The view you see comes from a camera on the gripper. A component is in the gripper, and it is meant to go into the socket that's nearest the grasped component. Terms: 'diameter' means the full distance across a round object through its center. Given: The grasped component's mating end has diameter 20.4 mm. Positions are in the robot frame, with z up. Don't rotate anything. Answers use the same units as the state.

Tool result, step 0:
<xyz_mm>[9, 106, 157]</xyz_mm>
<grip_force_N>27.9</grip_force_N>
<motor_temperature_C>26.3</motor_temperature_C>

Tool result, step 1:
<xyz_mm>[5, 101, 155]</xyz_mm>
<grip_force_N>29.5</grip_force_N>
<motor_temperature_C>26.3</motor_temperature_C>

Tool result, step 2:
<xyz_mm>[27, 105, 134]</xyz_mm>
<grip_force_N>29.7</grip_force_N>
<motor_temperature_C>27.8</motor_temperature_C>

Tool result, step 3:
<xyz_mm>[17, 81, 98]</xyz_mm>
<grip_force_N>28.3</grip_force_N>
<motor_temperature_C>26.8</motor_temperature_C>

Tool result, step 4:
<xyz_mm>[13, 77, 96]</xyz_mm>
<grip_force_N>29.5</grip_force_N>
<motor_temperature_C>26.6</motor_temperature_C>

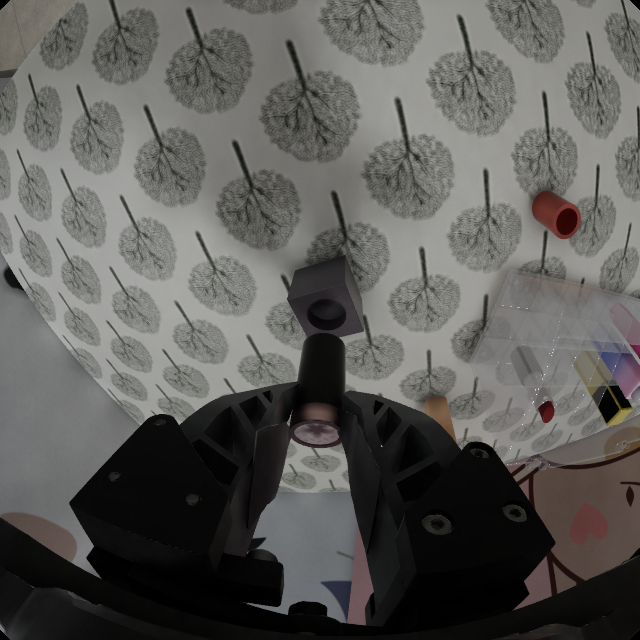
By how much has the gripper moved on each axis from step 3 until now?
[-4, -4, -2]
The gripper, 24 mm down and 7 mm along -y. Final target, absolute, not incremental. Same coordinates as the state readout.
[13, 70, 72]
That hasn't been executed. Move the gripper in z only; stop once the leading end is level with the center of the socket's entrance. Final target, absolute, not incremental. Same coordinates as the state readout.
[13, 77, 64]
